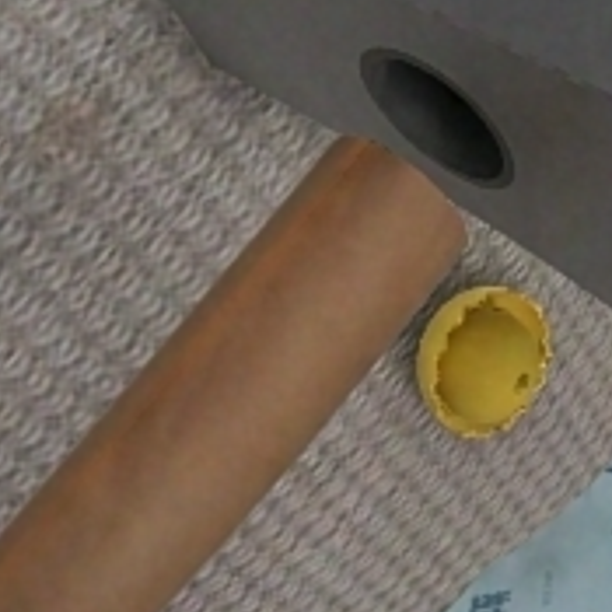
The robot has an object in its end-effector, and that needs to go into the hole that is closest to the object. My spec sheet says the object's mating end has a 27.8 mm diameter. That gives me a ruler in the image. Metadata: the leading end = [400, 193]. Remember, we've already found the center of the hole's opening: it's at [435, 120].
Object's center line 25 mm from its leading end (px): [306, 309]
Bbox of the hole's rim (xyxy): [370, 57, 503, 179]
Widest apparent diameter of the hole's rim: 170 px
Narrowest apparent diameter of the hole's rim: 64 px
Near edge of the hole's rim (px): [457, 92]
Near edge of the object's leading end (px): [421, 171]
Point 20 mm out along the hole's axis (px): [363, 204]
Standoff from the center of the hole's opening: 14.9 mm
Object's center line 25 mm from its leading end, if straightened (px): [302, 307]
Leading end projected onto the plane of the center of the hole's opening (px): [453, 131]

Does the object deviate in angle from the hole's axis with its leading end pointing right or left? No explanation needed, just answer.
Left

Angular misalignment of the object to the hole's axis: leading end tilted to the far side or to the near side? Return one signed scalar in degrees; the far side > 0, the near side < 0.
2

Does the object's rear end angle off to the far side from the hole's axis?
No
